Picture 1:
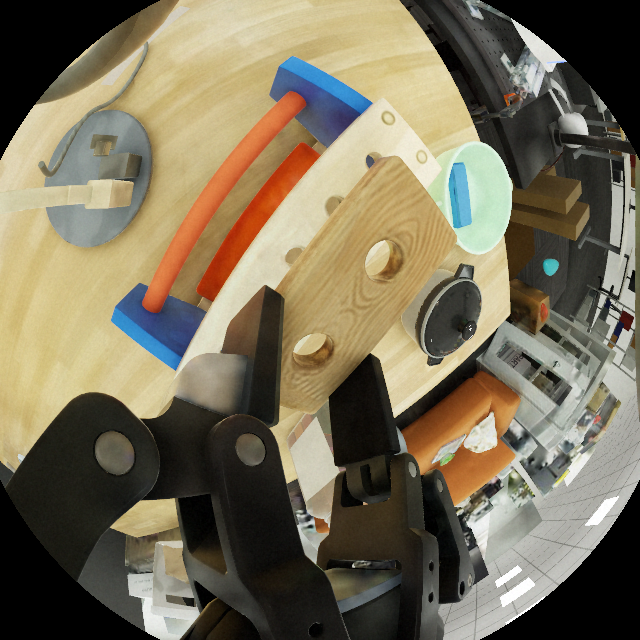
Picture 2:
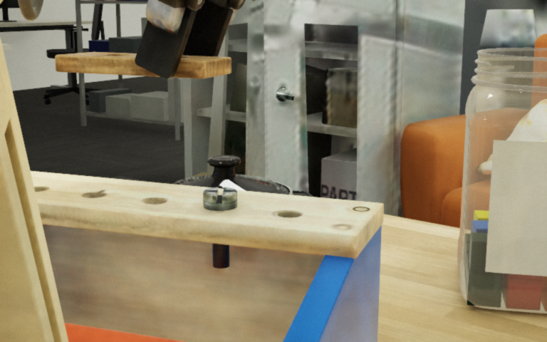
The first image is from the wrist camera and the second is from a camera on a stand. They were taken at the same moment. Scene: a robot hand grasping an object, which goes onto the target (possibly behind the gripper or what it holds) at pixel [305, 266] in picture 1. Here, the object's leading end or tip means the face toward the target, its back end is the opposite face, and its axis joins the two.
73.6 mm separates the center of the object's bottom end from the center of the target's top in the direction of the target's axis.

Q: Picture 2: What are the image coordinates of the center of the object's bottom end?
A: (144, 72)

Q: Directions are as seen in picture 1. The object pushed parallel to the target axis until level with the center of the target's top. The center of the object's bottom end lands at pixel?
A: (294, 252)

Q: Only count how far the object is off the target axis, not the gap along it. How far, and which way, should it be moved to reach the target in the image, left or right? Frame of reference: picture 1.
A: 7 mm right

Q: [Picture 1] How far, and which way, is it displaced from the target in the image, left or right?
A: 7 mm left

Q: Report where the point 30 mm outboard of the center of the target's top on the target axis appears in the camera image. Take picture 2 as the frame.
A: (161, 146)

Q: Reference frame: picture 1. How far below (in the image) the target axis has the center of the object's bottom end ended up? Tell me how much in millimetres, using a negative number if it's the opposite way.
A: -10

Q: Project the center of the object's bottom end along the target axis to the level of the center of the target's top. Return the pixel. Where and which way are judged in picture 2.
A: (148, 201)

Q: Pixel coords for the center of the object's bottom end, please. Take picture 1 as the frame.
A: (339, 295)

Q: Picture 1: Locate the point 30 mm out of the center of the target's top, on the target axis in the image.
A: (320, 281)

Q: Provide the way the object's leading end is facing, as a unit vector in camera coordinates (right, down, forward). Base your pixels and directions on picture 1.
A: [-0.31, -0.46, 0.83]

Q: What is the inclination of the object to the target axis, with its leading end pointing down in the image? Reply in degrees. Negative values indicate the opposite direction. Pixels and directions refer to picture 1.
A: -1.3

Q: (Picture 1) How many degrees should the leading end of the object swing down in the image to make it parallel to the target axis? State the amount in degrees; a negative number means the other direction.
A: 1.3

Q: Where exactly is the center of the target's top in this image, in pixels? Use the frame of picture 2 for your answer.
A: (162, 197)

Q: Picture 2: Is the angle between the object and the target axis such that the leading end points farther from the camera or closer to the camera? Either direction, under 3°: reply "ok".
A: ok

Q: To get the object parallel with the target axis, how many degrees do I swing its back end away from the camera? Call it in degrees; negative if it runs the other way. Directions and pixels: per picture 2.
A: -1.0

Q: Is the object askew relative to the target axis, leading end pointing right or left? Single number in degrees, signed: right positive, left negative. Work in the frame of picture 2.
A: -1.1

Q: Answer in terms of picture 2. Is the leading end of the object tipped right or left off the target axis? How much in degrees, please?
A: 1.1° left
